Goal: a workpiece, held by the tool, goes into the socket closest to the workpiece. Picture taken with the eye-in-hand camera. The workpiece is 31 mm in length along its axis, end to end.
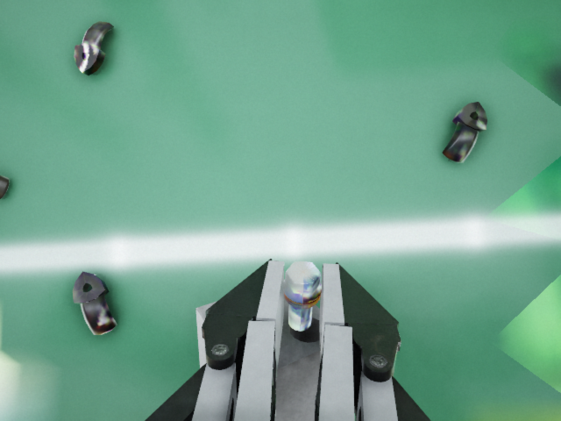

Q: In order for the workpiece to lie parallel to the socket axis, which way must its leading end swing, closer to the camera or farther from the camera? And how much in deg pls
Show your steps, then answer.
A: Leading end at [299, 322]
30 mm back along its center line: [303, 273]
If it were straight, that would be at [303, 262]
The difference has a component of 9.6 px closer to the camera
At about 1.45 px/mm, that's 9.6 / 1.45 = 6.6 mm
Its tail end leans asin(6.6 / 30) = 13° that way, so its leading end points farther from the camera
Answer: 13° closer

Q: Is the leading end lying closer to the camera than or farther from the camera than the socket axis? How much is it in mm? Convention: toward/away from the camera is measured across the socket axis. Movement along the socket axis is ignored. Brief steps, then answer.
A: Leading end at [299, 322], socket at [307, 329]
Gap along the axis ≈ 1.5 mm
Pushed straight in, it lands at [299, 325]
Its miss has a component of 2.8 px farther from the camera
Scale that way ≈ 1.63 px/mm
Offset = 2.8 / 1.63 = 1.7 mm
Answer: 1.7 mm farther
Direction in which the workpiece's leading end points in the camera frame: [-0.01, 0.78, 0.62]
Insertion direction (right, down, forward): [-0.03, 0.90, 0.43]
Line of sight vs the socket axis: 49°
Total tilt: 13°
